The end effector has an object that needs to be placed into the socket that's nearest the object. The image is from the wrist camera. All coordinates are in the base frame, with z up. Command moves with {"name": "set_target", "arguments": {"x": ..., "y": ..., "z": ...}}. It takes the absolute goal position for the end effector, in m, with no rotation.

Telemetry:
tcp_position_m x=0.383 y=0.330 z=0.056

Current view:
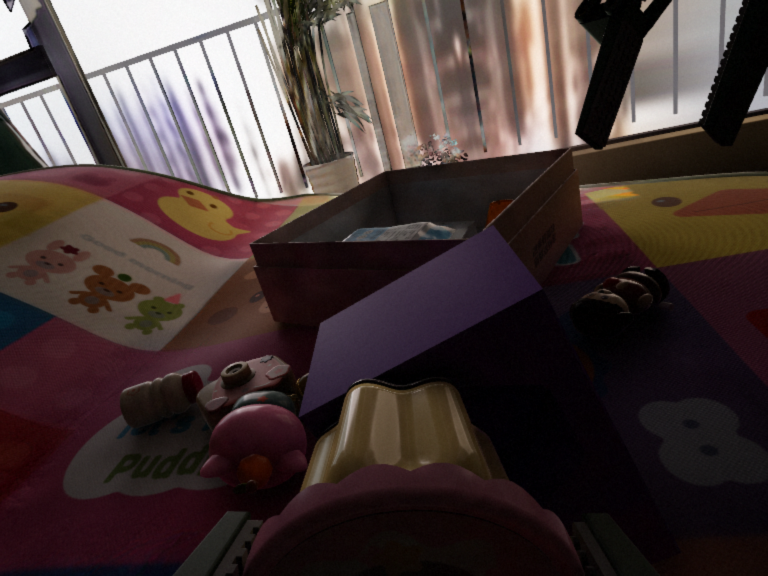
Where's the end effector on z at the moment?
0.056
